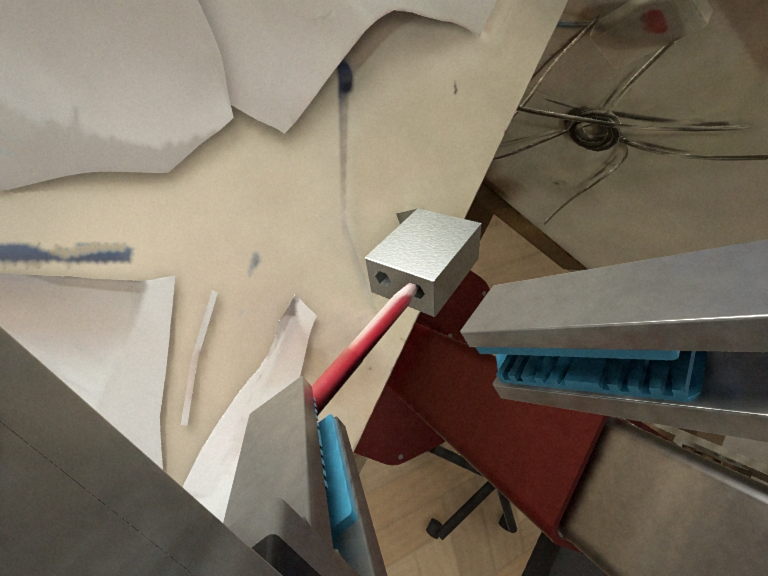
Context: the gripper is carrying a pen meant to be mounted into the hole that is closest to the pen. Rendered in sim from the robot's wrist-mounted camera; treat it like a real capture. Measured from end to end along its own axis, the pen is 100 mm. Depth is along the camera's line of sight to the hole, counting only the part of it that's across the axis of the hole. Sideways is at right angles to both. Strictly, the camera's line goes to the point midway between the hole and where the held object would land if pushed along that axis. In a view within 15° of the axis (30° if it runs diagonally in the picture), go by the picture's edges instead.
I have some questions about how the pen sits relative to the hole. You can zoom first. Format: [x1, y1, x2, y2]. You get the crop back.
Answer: [370, 250, 470, 350]
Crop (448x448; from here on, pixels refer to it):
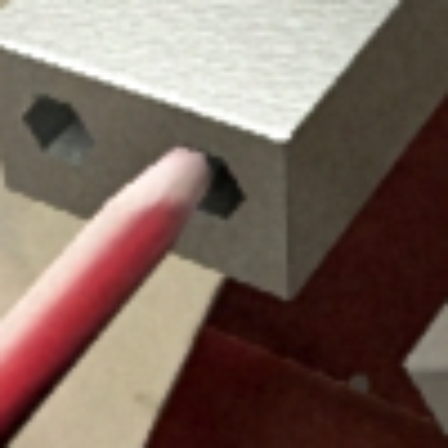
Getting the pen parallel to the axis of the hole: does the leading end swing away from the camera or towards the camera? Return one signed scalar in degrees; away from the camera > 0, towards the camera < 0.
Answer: 0
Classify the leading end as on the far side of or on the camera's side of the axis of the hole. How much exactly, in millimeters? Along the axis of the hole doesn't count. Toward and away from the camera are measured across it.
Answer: Camera's side, 6.6 mm
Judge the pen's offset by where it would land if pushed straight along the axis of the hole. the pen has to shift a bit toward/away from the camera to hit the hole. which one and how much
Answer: away, 6.6 mm
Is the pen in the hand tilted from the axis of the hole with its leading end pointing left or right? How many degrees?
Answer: 0°
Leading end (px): x=204, y=153
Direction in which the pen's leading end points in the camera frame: [0.56, -0.59, 0.58]
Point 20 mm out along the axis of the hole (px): x=110, y=293
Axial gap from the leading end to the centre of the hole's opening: 2.1 mm
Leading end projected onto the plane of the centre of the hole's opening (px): x=213, y=142
